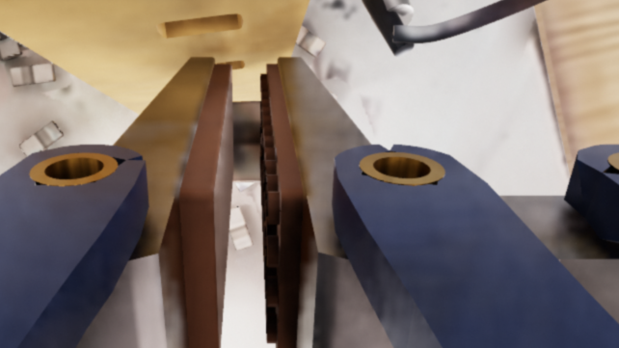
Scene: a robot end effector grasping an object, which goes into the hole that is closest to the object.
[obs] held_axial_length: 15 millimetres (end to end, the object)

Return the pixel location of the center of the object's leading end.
[245, 102]
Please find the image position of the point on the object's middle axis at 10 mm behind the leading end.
[246, 154]
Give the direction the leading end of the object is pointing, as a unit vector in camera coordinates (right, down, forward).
[-0.03, -1.00, 0.03]
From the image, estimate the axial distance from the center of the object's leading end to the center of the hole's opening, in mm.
7.9
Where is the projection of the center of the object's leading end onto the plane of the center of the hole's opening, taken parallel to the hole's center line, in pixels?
[239, 60]
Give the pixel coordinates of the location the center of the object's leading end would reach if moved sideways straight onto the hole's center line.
[219, 108]
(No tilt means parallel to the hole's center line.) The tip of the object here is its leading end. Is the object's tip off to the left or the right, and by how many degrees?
The right, 6°
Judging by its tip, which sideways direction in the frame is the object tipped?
Right
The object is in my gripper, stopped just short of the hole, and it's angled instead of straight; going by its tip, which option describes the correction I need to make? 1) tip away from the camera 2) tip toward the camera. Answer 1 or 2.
2
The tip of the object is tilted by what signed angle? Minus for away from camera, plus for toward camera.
-4°
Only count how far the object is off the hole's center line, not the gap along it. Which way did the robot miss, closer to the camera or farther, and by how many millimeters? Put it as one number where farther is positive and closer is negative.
-3.6 mm
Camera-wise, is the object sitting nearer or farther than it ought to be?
nearer
